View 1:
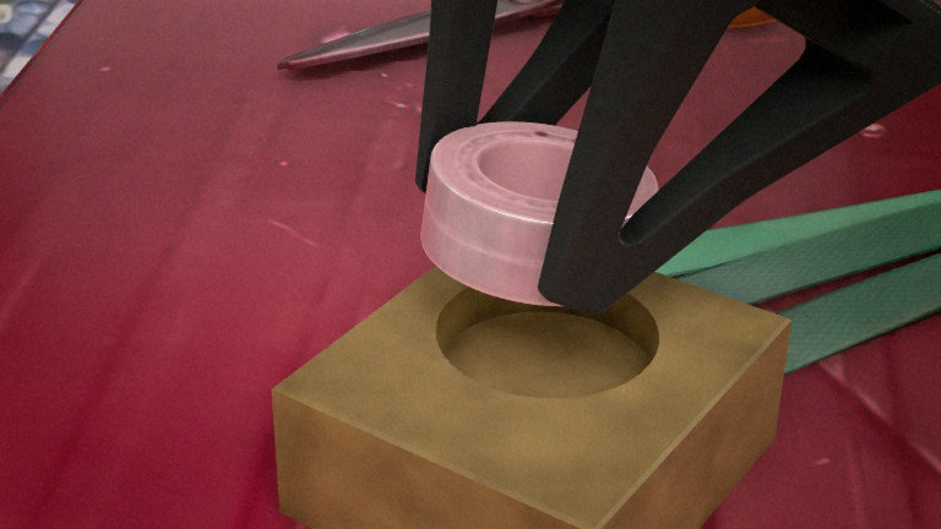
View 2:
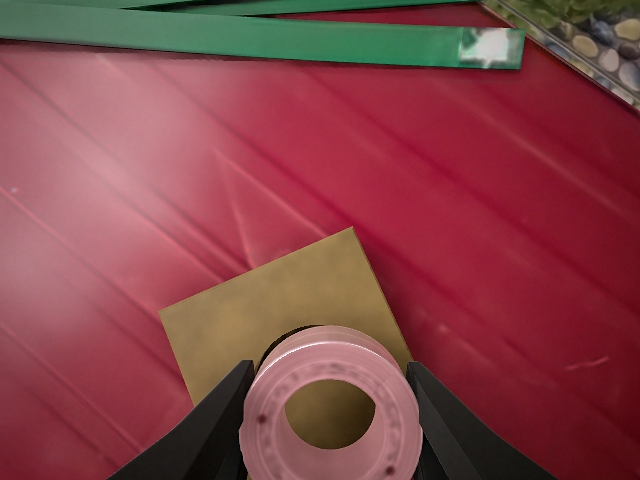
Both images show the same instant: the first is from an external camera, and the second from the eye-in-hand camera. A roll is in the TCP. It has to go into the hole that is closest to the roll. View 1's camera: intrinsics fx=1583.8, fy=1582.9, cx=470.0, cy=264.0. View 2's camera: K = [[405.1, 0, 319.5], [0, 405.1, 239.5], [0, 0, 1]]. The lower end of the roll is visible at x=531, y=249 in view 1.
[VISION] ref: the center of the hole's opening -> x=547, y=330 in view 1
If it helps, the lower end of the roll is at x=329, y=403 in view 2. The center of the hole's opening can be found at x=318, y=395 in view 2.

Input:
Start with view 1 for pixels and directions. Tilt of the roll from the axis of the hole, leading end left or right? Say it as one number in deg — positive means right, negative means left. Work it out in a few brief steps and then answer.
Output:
Leading end at x=531, y=249
10 mm back along its center line: x=539, y=201
If it were straight, that would be at x=533, y=202
The difference has a component of 6.5 px right
At about 5.51 px/mm, that's 6.5 / 5.51 = 1.2 mm
Its rear end leans asin(1.2 / 10) = 7° that way, so its leading end points left
So: -7

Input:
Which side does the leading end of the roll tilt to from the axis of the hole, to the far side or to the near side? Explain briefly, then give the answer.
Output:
If it were straight, the roll would be seen about 58° from end-on
It's seen about 62° from end-on
Its rear end leans 62 - 58 = 4° to the far side, so its leading end points to the near side
So: Near side

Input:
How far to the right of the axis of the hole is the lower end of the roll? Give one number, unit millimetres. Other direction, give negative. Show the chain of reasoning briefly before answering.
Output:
Leading end at x=531, y=249, hole at x=547, y=330
Gap along the axis ≈ 17.3 mm
Pushed straight in, it lands at x=528, y=326
Its miss has a component of 18.8 px left
Scale that way ≈ 5.26 px/mm
Offset = 18.8 / 5.26 = 3.6 mm
So: -3.6

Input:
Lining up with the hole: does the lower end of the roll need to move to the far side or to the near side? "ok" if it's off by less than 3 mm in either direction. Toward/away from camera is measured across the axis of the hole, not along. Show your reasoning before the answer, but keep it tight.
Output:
View 1: leading end at x=531, y=249, hole at x=547, y=330
View 2: leading end at x=329, y=403, hole at x=318, y=395
Let g be the gap along the axis, d the offset away from view 1's camera, and s the offset to the right in view 1
s ≈ -3.6 mm
In view 1 it looks 14.9 mm out along the axis: 0.82 g + 0.57 d = 14.9
In view 2 it looks 3.0 mm across the axis (right is positive): 0.83 d - 0.56 s = 3.0
Solving: g = 17.3 mm, d = 1.2 mm
So: ok
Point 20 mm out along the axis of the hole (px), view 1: x=551, y=240
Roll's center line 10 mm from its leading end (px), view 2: x=330, y=420
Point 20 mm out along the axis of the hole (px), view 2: x=318, y=415
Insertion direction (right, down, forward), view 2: [0.00, 0.13, 0.99]
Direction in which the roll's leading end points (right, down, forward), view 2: [0.02, -0.01, 1.00]
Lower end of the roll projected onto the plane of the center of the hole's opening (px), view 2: x=328, y=387
